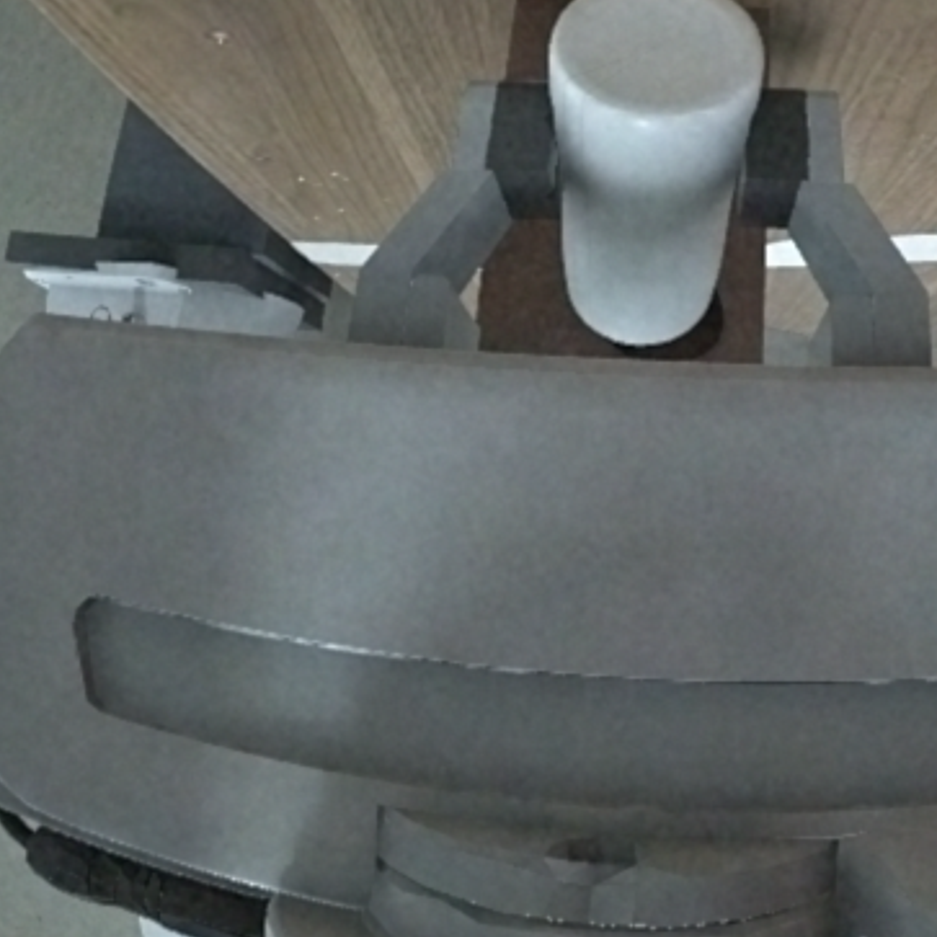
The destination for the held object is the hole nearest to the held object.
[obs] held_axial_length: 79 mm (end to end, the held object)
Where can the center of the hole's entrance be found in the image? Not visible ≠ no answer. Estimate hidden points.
(663, 302)
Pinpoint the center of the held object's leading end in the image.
(639, 285)
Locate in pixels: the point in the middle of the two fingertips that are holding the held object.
(653, 95)
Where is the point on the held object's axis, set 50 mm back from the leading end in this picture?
(649, 154)
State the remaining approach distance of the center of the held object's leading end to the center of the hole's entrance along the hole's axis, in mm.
Hard to tell when looking along the axis: probably 1 to 23 mm. A look from the side would help.
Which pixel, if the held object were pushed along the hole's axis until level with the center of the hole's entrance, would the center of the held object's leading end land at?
(638, 300)
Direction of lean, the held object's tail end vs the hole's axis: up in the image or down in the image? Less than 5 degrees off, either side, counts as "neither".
up
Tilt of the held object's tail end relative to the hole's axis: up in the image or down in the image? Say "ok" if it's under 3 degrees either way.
up
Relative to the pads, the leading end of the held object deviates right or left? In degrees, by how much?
left, 3 degrees
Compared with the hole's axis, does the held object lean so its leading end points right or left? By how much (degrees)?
0 degrees
